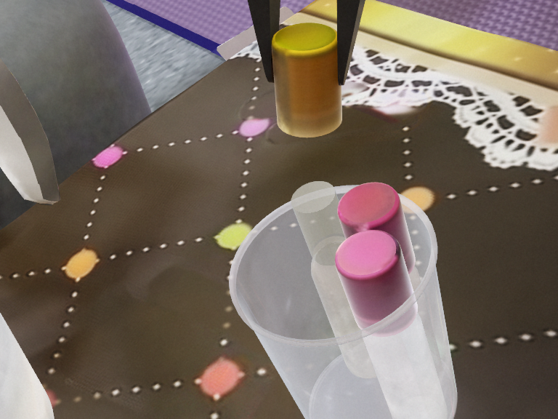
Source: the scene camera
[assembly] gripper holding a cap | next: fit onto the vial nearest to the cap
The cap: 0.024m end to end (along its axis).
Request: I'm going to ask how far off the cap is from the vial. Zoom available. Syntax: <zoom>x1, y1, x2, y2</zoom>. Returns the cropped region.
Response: <zoom>180, 30, 430, 280</zoom>
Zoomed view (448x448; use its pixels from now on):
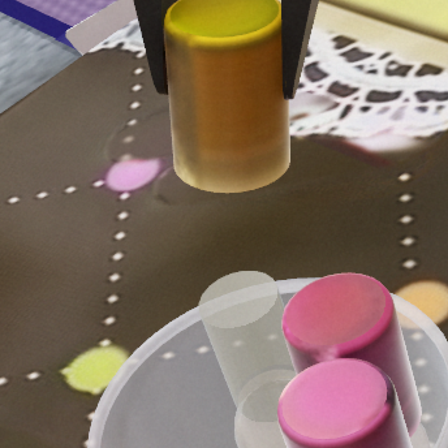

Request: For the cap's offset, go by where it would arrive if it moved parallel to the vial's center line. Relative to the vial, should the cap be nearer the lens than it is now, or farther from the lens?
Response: Nearer

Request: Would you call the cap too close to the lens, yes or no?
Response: No

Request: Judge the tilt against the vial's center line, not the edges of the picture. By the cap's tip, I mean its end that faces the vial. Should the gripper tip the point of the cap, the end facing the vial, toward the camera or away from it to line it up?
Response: Away from it

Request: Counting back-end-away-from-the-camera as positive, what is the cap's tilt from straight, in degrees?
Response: 3 degrees

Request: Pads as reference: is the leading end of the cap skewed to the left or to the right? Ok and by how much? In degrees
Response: 0 deg

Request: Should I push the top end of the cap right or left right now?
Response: Left

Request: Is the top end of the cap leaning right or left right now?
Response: Right

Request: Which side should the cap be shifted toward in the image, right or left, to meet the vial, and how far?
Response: Left, 6 mm

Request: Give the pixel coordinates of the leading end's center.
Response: (232, 161)

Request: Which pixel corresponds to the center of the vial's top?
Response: (238, 298)

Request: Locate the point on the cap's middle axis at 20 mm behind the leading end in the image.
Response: (225, 36)

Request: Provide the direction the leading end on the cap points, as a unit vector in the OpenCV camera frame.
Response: [0.07, 0.79, 0.61]

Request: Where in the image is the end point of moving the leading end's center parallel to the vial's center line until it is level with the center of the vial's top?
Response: (269, 272)
